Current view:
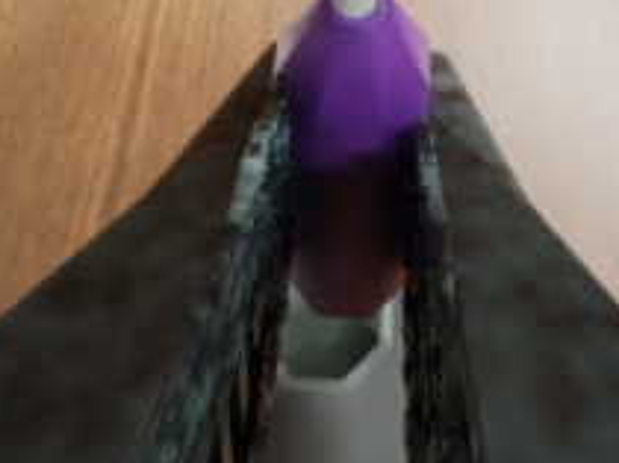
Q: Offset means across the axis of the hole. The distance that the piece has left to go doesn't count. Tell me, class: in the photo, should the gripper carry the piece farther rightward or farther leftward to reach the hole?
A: It should carry it farther leftward.
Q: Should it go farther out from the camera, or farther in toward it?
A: Farther out from the camera, 2 mm.
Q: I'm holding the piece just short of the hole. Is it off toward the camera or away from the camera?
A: It's off toward the camera.
